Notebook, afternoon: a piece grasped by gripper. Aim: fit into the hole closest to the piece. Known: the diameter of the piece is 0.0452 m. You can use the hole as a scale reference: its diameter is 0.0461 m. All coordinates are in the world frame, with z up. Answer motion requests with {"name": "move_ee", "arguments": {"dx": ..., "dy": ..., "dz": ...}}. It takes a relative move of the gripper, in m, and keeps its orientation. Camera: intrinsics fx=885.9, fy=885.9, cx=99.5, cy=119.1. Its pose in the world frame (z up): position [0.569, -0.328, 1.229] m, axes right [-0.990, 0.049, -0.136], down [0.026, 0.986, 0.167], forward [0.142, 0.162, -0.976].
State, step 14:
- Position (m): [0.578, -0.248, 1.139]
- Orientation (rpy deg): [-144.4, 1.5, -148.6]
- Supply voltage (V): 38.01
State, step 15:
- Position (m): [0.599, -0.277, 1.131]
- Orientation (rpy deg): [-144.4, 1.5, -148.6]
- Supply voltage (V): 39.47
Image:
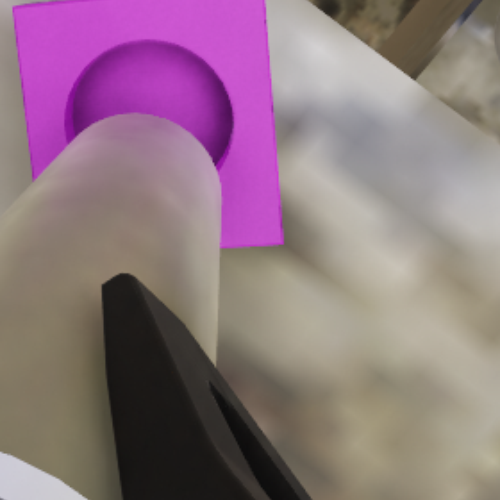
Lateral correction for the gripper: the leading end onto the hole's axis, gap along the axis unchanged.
{"name": "move_ee", "arguments": {"dx": -0.003, "dy": -0.018, "dz": 0.000}}
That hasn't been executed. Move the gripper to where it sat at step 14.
{"name": "move_ee", "arguments": {"dx": -0.021, "dy": 0.029, "dz": 0.008}}
